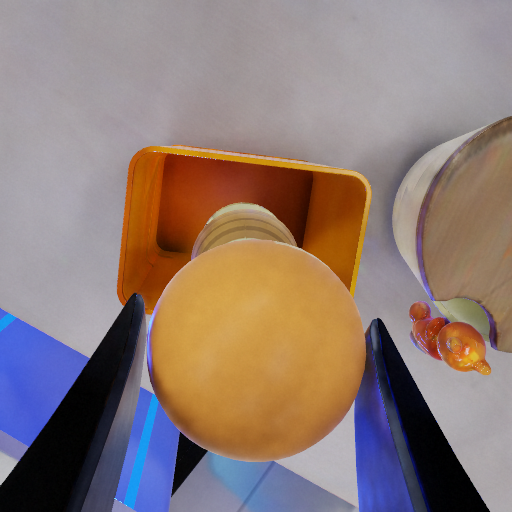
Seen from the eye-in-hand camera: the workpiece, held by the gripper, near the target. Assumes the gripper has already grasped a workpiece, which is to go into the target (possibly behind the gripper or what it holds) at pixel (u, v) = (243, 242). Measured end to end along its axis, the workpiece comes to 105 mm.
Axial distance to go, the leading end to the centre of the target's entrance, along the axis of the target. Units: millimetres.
Unclear when looking along the axis: probably 0 to 7 mm. A side view would help.
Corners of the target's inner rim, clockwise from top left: (133, 148), (369, 177), (344, 329), (120, 306)
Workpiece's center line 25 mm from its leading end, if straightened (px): (246, 258)
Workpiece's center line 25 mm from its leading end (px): (245, 265)
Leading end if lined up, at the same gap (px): (244, 243)
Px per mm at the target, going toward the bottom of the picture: 2.8
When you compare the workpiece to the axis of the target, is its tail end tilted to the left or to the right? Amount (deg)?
1° left
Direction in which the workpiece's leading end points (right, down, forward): [-0.05, -0.28, 0.96]
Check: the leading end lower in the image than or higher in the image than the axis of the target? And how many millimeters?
0.2 mm lower
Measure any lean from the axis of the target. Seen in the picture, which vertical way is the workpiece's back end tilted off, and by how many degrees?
Down, 5°
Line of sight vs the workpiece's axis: 15°
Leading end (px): (243, 244)
